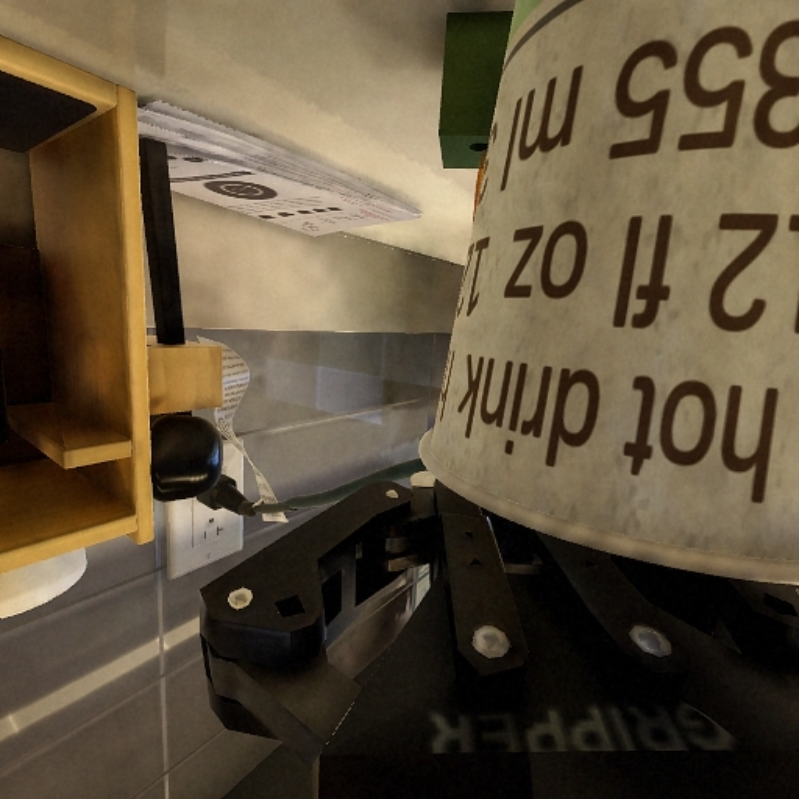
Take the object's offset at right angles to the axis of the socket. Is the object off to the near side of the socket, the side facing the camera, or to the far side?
near
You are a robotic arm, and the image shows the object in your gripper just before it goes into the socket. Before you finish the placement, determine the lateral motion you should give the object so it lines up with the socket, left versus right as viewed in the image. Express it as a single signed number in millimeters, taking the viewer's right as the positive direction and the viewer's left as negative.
-3 mm
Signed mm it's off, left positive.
-3 mm
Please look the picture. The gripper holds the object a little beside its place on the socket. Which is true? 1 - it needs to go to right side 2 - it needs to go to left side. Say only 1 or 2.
2
